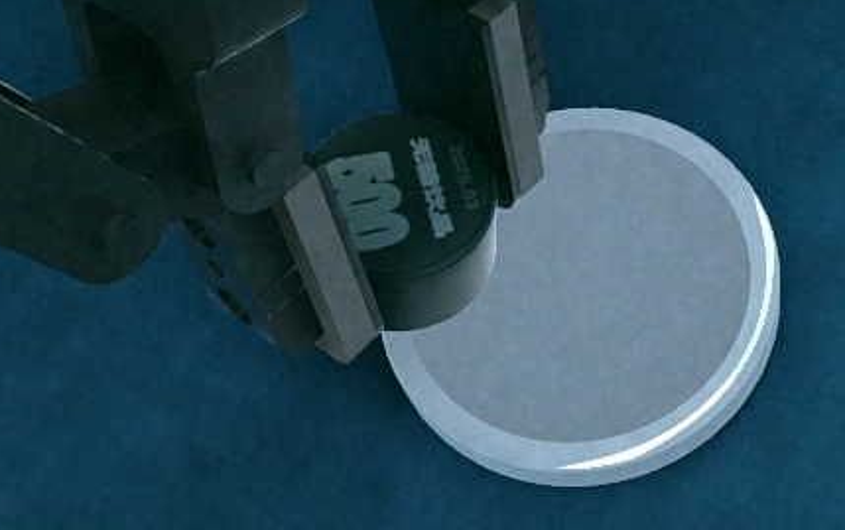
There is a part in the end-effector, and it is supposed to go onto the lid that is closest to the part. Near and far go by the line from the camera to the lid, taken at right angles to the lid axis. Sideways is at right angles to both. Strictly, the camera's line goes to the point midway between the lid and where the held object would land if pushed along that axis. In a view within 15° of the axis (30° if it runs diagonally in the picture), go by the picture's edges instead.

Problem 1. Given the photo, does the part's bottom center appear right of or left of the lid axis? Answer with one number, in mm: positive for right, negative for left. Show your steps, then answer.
Bottom at (400, 248), lid at (575, 274)
Gap along the axis ≈ 5.9 mm
Pushed straight on, it lands at (410, 266)
Its miss has a component of 151.0 px left
Scale that way ≈ 6.7 px/mm
Offset = 151.0 / 6.7 = 22.5 mm
So: -22.5

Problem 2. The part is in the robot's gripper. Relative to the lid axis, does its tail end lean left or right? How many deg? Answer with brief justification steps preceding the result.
Bottom at (400, 248)
10 mm back along its center line: (397, 211)
If it were straight, that would be at (384, 215)
The difference has a component of 13.7 px right
At about 7.1 px/mm, that's 13.7 / 7.1 = 1.9 mm
Its tail end leans asin(1.9 / 10) = 11° that way, so its bottom points left
So: 11° right

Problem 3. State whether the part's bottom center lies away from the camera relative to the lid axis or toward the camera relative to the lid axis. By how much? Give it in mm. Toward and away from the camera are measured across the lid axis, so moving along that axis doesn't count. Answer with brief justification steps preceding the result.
Bottom at (400, 248), lid at (575, 274)
Gap along the axis ≈ 5.9 mm
Pushed straight on, it lands at (410, 266)
Its miss has a component of 69.1 px away from the camera
Scale that way ≈ 5.84 px/mm
Offset = 69.1 / 5.84 = 11.8 mm
So: 11.8 mm away
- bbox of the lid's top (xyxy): [377, 107, 779, 471]
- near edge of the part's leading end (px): (428, 327)
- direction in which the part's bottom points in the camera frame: [-0.05, 0.58, 0.81]
